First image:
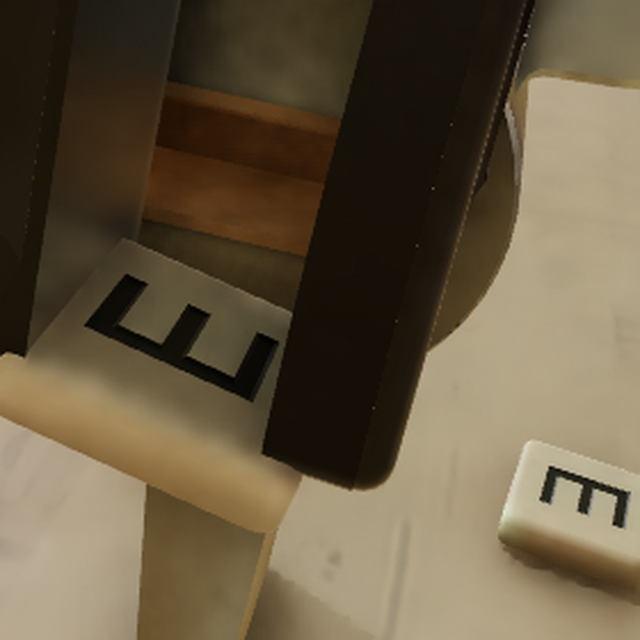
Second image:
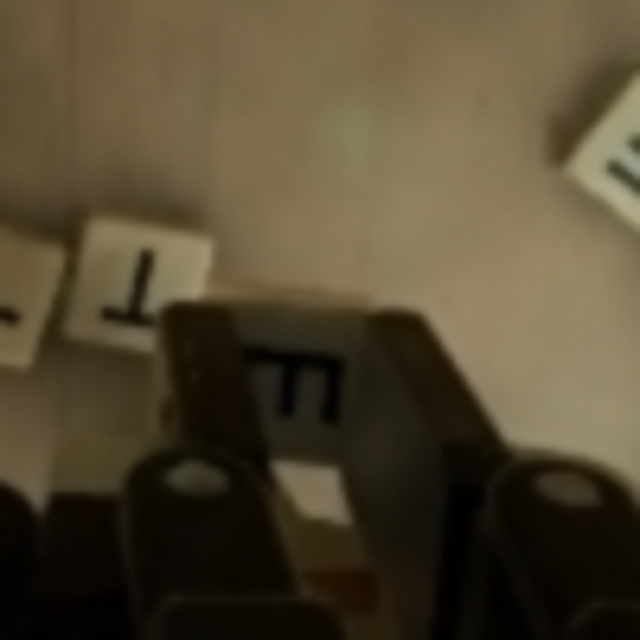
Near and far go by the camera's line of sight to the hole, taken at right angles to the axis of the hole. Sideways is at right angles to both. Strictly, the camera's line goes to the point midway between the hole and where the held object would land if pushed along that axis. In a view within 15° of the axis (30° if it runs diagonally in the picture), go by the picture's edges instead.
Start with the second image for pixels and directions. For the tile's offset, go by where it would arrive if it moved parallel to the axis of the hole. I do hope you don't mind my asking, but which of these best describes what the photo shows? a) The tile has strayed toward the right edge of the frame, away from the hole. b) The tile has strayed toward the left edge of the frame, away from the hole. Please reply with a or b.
b

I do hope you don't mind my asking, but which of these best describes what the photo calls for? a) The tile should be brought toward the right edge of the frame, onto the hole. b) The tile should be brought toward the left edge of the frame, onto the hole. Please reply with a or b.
a

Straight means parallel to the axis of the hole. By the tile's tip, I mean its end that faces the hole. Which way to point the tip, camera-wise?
Toward the camera.

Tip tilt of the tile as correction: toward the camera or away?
As correction, the tip should be tilted 4° toward the camera.

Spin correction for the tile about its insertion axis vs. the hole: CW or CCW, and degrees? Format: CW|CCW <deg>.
CCW 12

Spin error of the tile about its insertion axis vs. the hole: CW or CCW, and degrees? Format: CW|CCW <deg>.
CW 12

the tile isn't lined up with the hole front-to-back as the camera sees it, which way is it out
back, away from the camera

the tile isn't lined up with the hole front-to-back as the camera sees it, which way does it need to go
forward, toward the camera

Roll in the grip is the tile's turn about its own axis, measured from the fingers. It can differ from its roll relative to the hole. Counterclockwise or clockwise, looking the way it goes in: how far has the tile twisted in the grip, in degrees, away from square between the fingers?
clockwise, 9 degrees

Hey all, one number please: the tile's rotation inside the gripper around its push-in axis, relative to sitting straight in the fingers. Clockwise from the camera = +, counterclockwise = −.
9°
